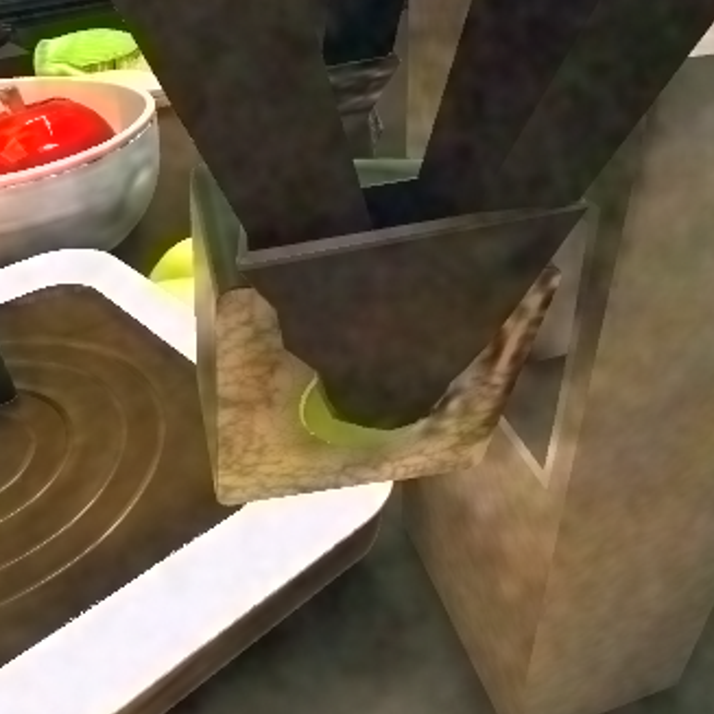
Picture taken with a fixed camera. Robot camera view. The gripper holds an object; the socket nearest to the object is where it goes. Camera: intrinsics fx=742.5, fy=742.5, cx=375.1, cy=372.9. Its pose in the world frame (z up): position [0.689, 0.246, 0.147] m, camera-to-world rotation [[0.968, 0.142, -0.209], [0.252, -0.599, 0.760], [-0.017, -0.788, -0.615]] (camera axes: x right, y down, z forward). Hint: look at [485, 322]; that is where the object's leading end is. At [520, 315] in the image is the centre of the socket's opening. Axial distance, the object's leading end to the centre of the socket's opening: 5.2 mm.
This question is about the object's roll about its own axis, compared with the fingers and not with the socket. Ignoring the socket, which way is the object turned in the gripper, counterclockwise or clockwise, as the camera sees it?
It's turned clockwise in the gripper.

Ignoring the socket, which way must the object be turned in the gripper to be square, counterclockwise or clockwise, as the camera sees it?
It must be turned counterclockwise in the gripper.

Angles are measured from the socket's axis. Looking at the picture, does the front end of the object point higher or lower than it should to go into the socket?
lower

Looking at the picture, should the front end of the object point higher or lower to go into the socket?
higher

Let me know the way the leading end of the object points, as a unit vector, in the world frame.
[0.84, 0.52, -0.12]

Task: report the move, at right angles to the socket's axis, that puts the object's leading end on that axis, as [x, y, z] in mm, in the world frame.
[0.0, 0.0, -0.1]

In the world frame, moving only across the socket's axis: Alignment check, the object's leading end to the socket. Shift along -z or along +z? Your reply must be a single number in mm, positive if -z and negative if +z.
0.1

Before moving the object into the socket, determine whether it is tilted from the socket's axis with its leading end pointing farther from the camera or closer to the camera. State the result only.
Farther

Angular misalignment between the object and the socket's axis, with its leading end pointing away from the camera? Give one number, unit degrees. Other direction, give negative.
2

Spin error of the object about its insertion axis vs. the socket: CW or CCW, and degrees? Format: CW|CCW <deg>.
CW 11

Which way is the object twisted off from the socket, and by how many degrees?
Clockwise, 11°

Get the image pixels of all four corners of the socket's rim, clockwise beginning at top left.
[493, 148], [590, 225], [545, 472], [473, 375]

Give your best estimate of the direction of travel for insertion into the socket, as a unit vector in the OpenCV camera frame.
[0.94, -0.22, 0.25]

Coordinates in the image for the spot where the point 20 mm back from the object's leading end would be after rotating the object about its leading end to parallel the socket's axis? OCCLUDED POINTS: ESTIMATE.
[344, 353]

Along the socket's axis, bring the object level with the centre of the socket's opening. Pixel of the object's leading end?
[520, 314]
